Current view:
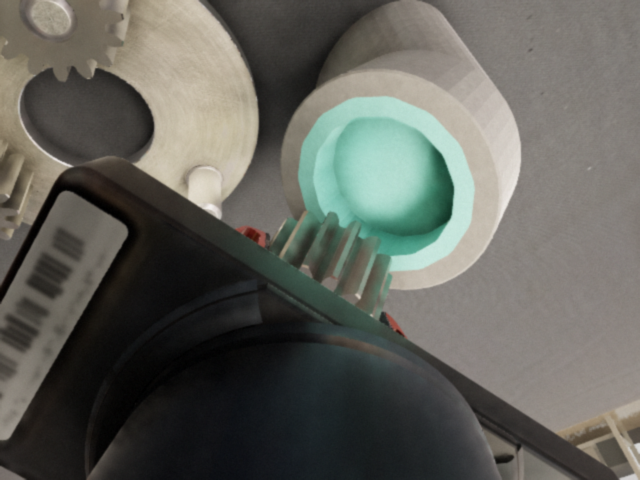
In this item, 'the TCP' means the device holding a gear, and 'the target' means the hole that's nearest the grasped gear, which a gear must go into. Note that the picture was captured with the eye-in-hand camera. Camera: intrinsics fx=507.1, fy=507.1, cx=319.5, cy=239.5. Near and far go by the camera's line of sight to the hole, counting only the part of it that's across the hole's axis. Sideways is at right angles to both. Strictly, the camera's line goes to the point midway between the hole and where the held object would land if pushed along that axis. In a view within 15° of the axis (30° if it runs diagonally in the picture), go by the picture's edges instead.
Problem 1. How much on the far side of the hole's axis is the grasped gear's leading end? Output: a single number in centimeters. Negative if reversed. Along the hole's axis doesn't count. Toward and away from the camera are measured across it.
+2.7
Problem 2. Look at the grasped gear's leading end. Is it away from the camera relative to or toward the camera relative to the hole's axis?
away
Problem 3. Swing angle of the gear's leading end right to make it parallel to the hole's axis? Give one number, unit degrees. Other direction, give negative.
+14
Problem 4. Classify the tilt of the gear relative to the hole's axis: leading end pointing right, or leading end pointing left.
left
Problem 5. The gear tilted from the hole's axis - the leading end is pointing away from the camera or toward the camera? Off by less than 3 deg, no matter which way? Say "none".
toward
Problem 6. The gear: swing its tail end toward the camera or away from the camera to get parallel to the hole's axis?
toward
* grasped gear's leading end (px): (332, 258)
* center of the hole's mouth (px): (379, 190)
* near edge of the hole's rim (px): (428, 138)
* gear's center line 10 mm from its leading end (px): (323, 279)
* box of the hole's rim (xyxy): [313, 116, 453, 255]
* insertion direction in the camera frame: [0.46, -0.45, 0.76]
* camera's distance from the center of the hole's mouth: 16.5 cm
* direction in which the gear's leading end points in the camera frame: [0.32, -0.65, 0.69]
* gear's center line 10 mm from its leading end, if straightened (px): (318, 273)
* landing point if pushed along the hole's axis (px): (344, 245)
